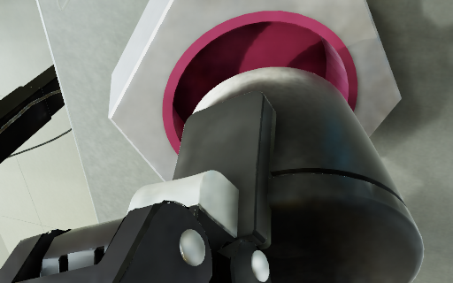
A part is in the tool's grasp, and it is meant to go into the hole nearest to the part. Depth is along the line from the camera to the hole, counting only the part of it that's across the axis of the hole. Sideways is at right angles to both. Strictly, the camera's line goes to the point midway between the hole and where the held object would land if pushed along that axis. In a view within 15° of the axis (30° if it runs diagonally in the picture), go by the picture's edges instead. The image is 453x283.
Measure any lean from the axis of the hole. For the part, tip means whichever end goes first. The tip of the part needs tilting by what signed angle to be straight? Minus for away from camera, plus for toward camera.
-7°
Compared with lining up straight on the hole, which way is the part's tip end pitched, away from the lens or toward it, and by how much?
Toward the lens, 7°
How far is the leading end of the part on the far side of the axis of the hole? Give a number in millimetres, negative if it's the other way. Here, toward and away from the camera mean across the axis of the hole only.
3
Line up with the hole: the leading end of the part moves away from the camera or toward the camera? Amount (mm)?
Toward, 3 mm
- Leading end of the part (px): [268, 132]
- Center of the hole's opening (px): [262, 108]
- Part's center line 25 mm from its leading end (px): [280, 194]
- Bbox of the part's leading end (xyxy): [187, 65, 349, 185]
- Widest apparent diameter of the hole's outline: 181 px
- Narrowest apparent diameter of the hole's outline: 151 px
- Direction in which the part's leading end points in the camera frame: [-0.06, -0.70, 0.72]
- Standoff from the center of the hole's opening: 9 mm
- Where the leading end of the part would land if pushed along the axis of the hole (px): [262, 118]
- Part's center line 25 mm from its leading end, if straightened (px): [291, 182]
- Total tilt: 12°
